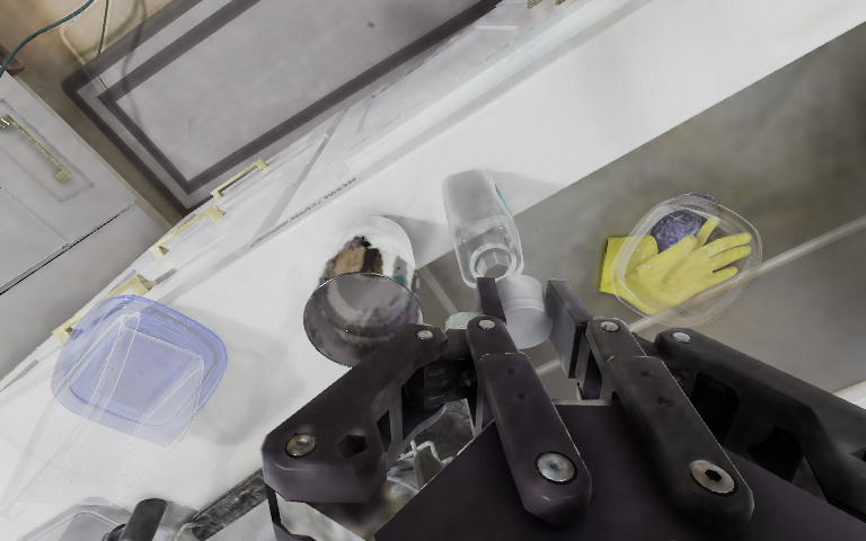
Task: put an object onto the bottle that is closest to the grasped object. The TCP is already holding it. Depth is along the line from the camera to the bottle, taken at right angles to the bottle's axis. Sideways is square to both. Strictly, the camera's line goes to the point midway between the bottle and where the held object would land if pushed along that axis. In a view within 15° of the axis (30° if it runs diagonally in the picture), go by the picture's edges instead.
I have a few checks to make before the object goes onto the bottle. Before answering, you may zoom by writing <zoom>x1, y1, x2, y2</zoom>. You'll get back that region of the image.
<zoom>400, 150, 600, 350</zoom>
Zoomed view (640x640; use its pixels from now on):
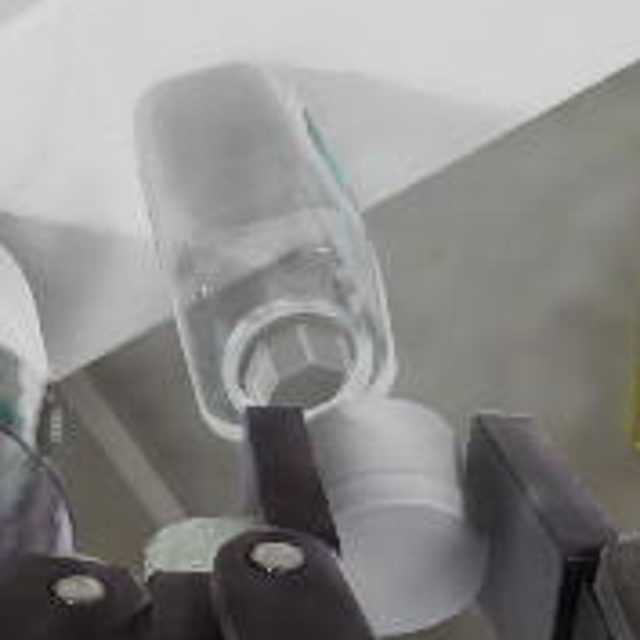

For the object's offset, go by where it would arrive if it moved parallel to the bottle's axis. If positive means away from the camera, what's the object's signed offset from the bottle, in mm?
-10 mm

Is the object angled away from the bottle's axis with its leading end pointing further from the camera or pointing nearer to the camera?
Nearer

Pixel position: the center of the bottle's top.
(313, 408)

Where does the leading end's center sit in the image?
(369, 464)

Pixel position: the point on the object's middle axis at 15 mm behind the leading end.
(386, 549)

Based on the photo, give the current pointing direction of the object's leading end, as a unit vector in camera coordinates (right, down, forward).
[0.02, -0.63, 0.77]

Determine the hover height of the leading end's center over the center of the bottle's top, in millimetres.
33 mm

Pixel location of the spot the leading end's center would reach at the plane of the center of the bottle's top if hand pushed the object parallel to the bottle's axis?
(318, 344)

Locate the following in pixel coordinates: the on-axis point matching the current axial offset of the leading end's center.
(362, 535)

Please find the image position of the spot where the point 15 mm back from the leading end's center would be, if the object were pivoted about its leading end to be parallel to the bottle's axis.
(398, 534)

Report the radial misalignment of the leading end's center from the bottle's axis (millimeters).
11 mm

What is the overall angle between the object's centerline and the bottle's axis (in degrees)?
10.3°
